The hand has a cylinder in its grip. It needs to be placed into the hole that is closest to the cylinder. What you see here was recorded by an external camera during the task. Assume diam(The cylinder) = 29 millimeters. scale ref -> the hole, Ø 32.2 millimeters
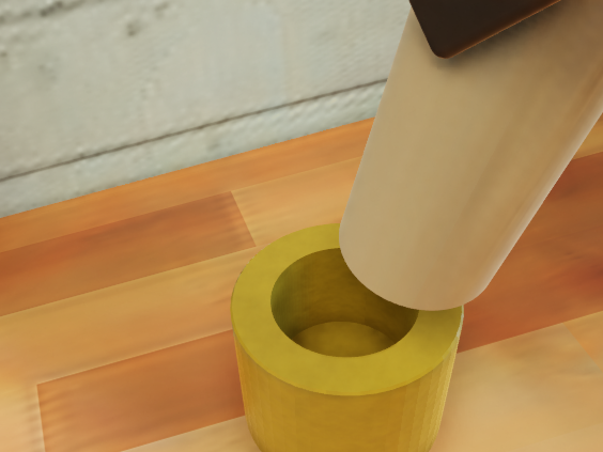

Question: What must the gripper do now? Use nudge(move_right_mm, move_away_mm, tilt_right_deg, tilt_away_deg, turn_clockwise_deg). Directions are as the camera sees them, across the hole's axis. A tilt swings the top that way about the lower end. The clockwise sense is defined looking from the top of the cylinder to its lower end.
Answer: nudge(-13.3, 6.3, -11, 6, 0)
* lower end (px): [415, 246]
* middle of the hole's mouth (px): [343, 299]
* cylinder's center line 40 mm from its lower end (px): [500, 70]
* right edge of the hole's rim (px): [419, 304]
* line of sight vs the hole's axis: 42°
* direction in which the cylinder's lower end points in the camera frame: [-0.05, 0.55, 0.84]
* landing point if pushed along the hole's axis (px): [405, 326]
